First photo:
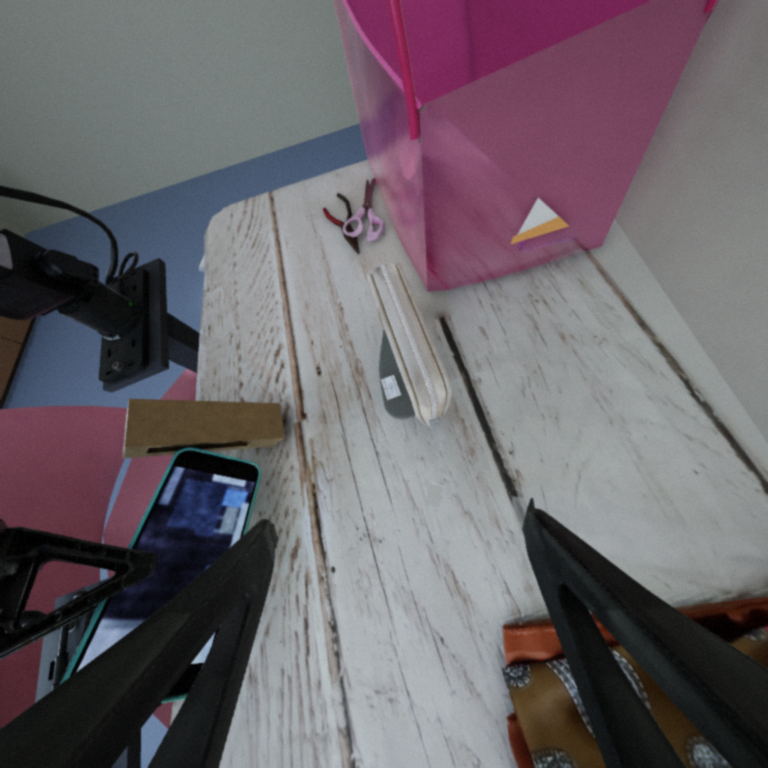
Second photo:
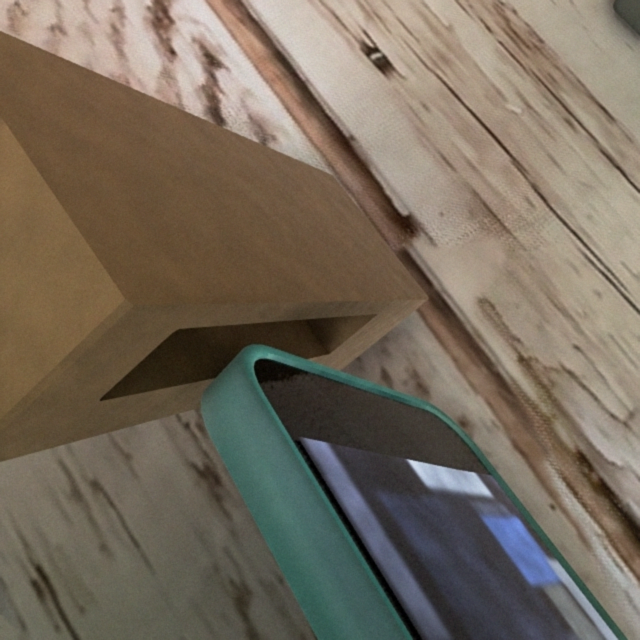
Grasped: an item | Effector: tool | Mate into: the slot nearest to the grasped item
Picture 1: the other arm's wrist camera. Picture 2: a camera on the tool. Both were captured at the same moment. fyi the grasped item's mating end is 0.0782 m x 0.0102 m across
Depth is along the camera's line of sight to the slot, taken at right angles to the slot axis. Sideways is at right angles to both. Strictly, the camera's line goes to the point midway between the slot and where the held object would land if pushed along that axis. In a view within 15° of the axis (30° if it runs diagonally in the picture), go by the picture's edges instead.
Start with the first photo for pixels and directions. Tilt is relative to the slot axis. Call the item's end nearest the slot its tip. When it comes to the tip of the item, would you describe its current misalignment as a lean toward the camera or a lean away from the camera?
Away
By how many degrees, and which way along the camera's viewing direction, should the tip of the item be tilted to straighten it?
11° toward the camera
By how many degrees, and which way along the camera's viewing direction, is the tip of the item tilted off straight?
11° away from the camera
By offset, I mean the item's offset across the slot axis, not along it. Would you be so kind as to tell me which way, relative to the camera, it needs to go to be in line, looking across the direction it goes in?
Toward the camera
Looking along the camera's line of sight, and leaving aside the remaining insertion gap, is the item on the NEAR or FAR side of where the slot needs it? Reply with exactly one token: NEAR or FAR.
FAR
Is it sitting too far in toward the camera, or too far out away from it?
Too far out away from it
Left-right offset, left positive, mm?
-15.4 mm
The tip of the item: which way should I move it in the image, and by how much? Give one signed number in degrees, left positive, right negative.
19°
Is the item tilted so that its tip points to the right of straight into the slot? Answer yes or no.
yes
